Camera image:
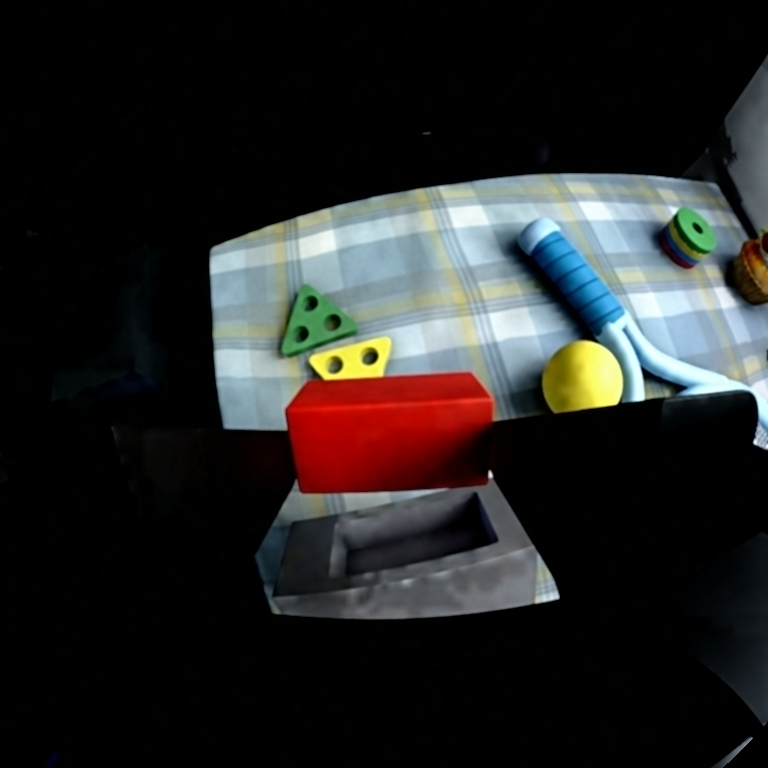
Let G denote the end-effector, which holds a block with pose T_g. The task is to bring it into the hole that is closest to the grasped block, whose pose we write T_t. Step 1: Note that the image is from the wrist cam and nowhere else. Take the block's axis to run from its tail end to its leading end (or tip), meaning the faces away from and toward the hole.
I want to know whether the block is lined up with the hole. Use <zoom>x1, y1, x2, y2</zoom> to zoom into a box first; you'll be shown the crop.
<zoom>230, 330, 600, 700</zoom>
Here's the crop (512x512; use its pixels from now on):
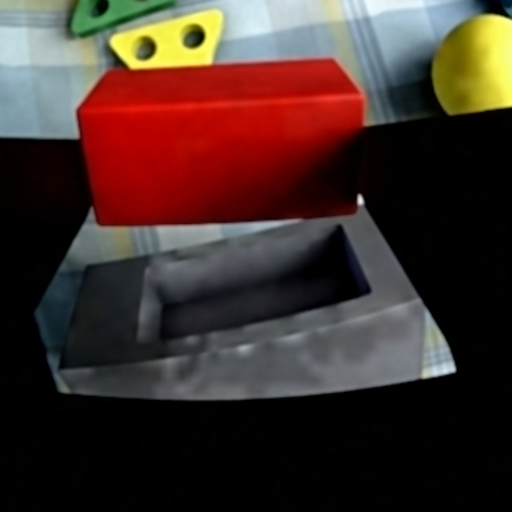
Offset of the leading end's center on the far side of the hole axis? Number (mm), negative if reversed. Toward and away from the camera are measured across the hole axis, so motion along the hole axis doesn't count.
-4.2
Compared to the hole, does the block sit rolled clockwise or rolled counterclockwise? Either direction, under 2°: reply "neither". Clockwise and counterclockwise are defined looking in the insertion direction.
Clockwise
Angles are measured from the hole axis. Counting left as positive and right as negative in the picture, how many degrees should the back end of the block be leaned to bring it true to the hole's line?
10°
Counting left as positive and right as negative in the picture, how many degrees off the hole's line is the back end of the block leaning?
-10°
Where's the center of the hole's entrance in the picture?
(247,282)
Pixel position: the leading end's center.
(226,193)
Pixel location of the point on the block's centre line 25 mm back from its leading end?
(220,98)
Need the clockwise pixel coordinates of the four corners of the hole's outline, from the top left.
(145,267), (341,223), (373,293), (136,344)
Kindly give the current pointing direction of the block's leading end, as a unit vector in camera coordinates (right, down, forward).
[0.06, 0.95, 0.29]
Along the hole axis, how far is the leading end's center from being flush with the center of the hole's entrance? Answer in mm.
34.1 mm
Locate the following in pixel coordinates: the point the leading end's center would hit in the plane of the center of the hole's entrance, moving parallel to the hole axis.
(253,291)
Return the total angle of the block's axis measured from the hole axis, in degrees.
10°
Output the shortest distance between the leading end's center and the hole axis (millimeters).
4.3 mm
